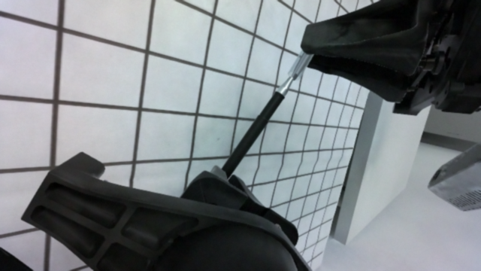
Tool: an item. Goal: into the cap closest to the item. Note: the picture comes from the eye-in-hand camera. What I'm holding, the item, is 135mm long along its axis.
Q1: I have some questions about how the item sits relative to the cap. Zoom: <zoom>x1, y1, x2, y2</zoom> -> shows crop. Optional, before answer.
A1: <zoom>230, 30, 330, 130</zoom>
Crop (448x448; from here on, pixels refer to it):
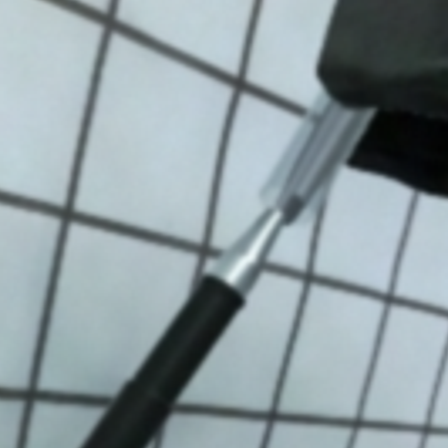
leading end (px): (277, 212)
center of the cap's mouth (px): (285, 206)
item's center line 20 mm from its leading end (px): (208, 311)
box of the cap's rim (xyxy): [260, 187, 311, 224]
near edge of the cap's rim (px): (293, 193)
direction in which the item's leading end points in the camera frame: [0.57, -0.82, 0.00]

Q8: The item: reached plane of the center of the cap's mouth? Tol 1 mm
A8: yes
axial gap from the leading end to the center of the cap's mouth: 0.6 mm
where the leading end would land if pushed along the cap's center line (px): (279, 209)
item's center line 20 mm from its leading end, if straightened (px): (219, 310)

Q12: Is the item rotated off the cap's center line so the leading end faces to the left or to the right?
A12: right

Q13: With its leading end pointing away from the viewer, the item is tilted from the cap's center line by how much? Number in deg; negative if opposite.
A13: -11

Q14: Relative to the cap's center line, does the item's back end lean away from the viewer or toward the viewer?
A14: away

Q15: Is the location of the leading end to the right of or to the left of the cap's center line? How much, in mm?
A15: 0.6 mm left

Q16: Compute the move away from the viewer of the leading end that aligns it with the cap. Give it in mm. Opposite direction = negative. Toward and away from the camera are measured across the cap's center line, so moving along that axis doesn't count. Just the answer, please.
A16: -2.0
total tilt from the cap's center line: 12 degrees
